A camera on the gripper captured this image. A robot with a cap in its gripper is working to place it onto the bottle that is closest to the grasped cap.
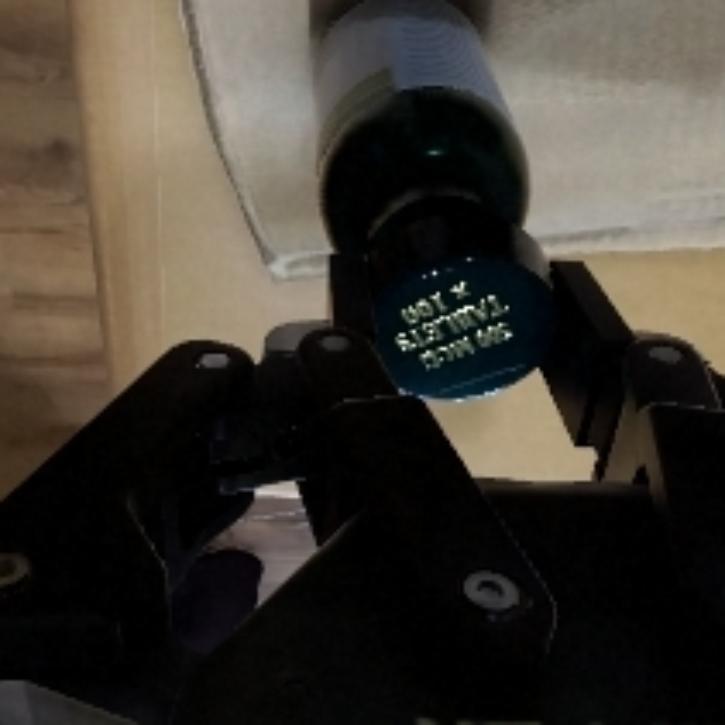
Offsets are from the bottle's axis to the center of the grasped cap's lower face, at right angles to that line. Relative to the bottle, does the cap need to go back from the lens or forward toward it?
Forward toward the lens, 3 mm.
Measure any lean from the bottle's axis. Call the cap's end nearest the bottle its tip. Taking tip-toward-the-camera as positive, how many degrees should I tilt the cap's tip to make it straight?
-5 degrees
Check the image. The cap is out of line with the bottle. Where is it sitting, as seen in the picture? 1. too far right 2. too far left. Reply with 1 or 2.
1
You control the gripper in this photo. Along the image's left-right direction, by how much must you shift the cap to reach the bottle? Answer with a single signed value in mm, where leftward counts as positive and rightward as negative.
+2 mm
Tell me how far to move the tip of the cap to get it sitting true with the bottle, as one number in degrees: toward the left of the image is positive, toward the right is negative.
3°
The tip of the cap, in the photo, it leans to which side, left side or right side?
right
